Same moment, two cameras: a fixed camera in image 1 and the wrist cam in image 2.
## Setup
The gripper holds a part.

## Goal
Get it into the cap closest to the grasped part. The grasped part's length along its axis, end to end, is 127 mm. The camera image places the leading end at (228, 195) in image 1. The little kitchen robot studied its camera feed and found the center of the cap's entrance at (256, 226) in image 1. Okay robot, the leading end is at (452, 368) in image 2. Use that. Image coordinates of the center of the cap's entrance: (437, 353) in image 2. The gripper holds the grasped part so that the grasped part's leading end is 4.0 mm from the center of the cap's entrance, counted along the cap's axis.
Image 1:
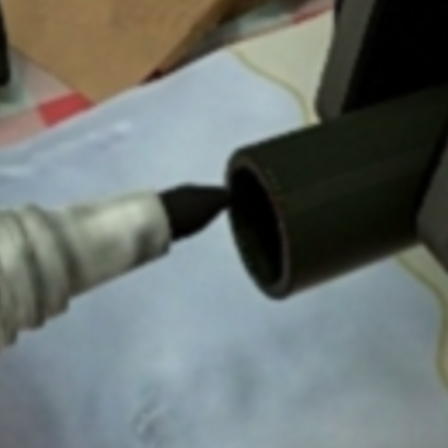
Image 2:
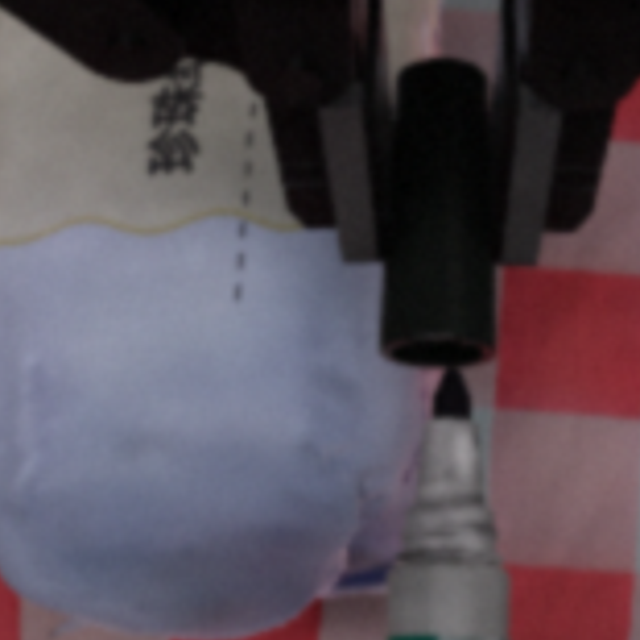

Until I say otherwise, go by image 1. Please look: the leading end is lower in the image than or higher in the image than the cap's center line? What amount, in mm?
4 mm higher
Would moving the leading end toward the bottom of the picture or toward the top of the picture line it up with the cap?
down
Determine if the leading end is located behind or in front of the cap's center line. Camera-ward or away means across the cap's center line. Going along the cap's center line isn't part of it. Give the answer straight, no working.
in front
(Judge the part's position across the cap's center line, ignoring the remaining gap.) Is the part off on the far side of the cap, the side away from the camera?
No
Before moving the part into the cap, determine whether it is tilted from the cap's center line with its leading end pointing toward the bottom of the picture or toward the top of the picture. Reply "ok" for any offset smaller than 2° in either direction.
ok
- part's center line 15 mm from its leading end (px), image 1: (87, 245)
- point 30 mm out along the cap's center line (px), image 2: (435, 569)
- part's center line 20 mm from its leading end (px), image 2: (449, 518)
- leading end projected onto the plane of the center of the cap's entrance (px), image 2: (452, 339)
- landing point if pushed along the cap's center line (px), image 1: (266, 182)
